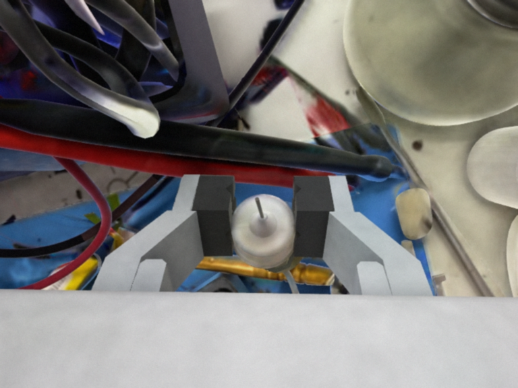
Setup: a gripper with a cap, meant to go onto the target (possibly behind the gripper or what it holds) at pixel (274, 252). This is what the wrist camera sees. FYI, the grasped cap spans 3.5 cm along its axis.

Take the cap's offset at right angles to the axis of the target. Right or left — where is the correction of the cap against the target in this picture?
Right

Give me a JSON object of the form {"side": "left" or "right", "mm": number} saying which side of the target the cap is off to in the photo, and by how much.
{"side": "left", "mm": 2}

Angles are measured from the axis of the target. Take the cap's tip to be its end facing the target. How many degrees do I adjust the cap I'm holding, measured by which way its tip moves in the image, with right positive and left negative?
5°

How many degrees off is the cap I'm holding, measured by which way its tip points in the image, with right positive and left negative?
-5°

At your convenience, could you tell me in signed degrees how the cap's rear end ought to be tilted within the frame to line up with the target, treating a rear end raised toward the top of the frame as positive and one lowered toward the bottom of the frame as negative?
-26°

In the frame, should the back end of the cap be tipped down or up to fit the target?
down

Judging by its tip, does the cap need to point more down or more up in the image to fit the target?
up

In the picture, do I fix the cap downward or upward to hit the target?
Fix it downward in the picture.
